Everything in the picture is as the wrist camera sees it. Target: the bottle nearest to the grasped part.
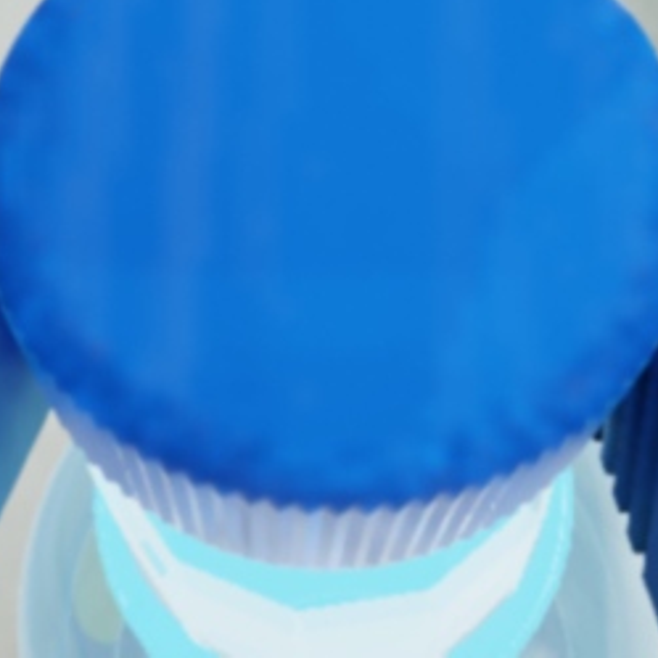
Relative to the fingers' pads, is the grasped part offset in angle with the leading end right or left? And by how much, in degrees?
1° left
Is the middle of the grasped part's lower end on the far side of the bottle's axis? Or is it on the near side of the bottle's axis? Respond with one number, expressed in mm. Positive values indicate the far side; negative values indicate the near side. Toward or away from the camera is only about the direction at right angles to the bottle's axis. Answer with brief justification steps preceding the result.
Leading end at (325,272), bottle at (325,370)
Gap along the axis ≈ 5.5 mm
Pushed straight on, it lands at (326,309)
Its miss has a component of 60.9 px to the far side
Scale that way ≈ 12.2 px/mm
Offset = 60.9 / 12.2 = 5.0 mm
Answer: 5.0
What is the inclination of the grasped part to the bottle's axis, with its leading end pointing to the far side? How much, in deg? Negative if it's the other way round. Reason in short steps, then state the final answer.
If it were straight, the grasped part would be seen about 30° from end-on
It's seen about 23° from end-on
Its tail end leans 30 - 23 = 7° to the near side, so its leading end points to the far side
Answer: 7
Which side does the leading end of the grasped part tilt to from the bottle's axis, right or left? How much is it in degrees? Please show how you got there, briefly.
Leading end at (325,272)
20 mm back along its center line: (338,130)
If it were straight, that would be at (316,95)
The difference has a component of 19.7 px right
At about 17.59 px/mm, that's 19.7 / 17.59 = 1.1 mm
Its tail end leans asin(1.1 / 20) = 3° that way, so its leading end points left
Answer: 3° left
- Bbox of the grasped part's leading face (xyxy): [40, 42, 609, 571]
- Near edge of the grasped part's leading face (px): (339,573)
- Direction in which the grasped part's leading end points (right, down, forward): [-0.02, 0.51, 0.86]
